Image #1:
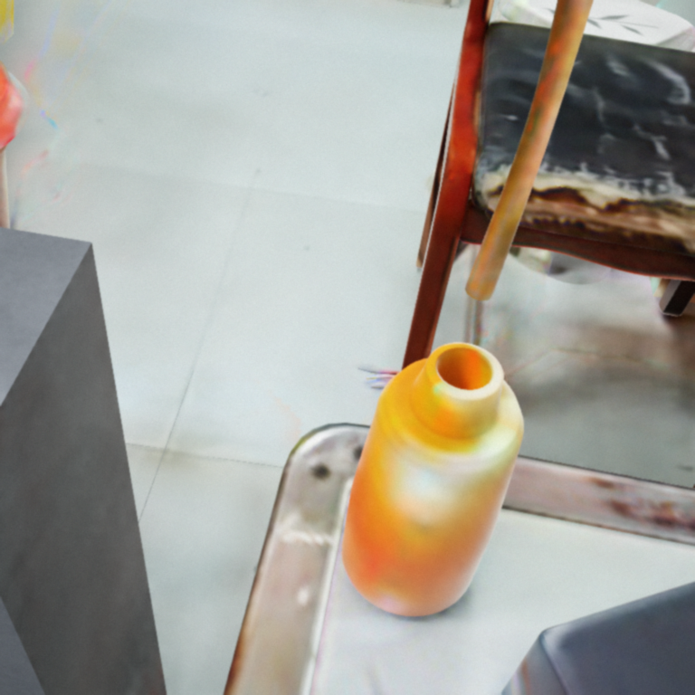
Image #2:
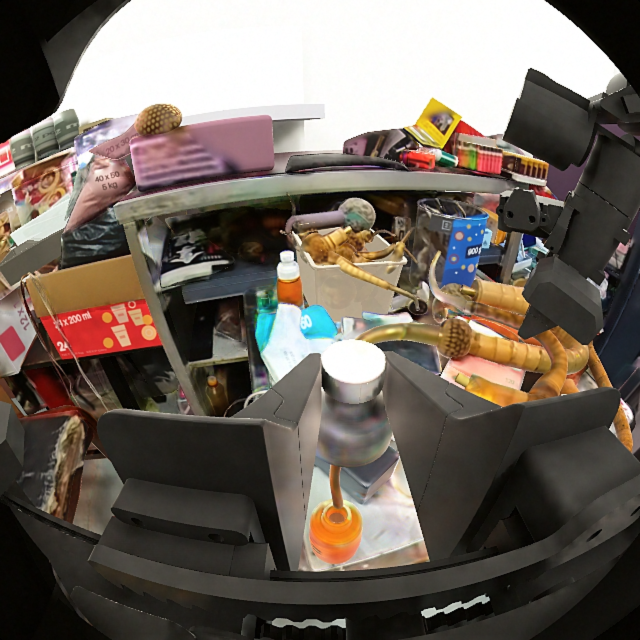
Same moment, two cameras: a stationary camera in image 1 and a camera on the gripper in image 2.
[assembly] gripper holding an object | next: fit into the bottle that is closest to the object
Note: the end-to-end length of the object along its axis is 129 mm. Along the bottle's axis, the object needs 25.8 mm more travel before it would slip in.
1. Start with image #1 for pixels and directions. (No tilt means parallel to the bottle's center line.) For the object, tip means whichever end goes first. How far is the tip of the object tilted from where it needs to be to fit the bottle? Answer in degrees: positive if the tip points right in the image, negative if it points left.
-2°
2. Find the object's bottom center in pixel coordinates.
[478, 293]
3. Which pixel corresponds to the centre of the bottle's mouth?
[464, 368]
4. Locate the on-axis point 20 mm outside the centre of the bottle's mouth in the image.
[481, 314]
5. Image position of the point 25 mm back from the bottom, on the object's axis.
[505, 211]
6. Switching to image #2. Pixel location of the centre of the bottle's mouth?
[337, 513]
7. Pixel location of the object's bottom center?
[338, 504]
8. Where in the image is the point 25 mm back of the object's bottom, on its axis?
[339, 489]
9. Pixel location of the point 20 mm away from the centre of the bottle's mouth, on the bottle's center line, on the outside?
[337, 504]
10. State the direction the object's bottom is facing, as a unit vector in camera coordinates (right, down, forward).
[0.01, 0.83, 0.56]
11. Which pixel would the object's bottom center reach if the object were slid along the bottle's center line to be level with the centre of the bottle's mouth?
[337, 516]
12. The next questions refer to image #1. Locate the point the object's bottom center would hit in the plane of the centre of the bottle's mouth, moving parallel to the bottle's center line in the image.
[456, 365]
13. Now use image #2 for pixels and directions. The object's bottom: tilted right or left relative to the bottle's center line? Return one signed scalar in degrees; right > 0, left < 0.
0
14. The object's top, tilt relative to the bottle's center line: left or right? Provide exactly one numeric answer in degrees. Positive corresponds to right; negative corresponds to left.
0
